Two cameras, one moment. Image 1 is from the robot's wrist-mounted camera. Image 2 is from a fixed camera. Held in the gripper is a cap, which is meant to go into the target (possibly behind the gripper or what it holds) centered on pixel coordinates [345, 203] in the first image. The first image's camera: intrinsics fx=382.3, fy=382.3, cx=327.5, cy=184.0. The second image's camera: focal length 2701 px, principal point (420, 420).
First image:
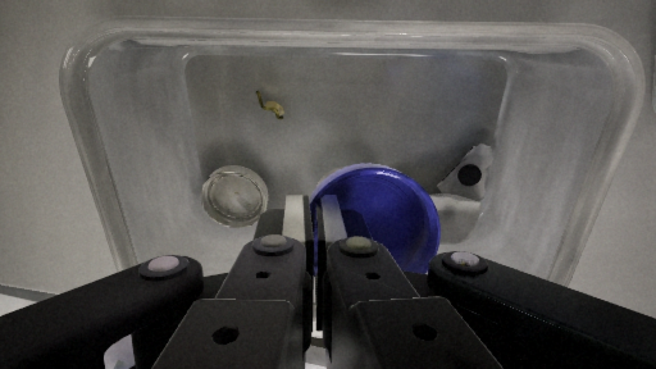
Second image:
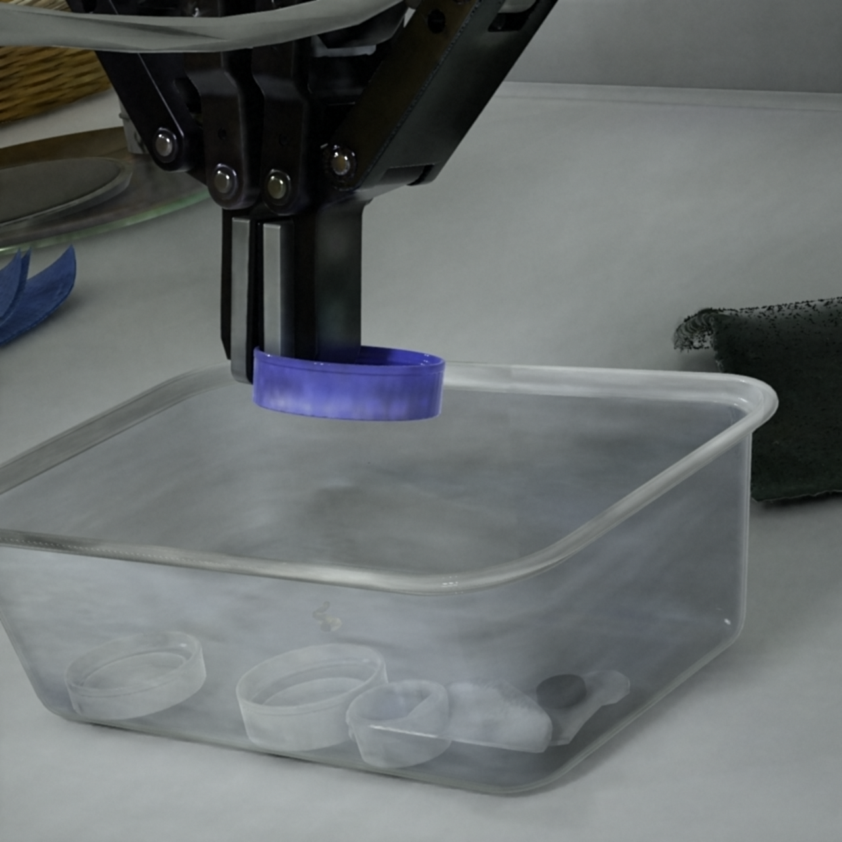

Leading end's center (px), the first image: (365, 225)
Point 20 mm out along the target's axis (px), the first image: (346, 239)
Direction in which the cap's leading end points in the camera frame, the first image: [-0.07, -0.19, 0.98]
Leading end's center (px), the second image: (346, 407)
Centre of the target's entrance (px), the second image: (338, 450)
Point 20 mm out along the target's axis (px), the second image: (319, 362)
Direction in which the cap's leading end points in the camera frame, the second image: [-0.07, 0.99, 0.13]
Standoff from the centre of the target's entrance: 10.5 mm
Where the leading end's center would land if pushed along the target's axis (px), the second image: (356, 454)
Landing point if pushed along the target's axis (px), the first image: (363, 207)

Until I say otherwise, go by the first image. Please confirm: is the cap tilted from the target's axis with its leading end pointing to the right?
No

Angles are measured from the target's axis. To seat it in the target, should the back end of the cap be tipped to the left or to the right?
left

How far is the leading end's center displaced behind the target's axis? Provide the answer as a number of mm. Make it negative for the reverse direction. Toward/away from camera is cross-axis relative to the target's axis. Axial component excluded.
2.0

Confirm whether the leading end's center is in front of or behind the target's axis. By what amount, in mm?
2.0 mm behind

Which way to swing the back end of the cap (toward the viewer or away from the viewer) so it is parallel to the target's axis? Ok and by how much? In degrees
17° away

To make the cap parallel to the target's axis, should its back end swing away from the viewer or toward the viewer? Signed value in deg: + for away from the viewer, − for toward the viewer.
17

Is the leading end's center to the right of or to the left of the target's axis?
Right

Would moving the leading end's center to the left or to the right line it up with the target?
Left

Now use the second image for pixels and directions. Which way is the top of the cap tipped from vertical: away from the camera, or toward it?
away

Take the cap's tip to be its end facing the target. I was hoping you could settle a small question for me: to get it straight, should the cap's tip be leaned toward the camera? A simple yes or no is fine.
No
